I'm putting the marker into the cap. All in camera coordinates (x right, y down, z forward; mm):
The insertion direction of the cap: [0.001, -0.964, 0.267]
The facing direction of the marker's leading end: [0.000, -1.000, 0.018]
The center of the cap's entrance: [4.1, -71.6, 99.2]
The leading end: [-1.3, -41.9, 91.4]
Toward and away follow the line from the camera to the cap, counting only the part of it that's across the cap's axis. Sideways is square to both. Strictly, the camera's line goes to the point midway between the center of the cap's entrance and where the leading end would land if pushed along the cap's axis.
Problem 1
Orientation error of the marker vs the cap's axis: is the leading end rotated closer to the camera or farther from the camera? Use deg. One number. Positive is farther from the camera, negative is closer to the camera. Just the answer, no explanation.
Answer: -14

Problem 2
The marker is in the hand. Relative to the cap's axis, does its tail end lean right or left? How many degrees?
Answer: 0°

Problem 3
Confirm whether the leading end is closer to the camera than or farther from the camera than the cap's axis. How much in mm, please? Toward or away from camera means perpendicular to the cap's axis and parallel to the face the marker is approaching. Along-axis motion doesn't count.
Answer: Farther, 0.3 mm

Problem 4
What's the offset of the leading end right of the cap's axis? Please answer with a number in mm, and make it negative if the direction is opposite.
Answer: -5.3
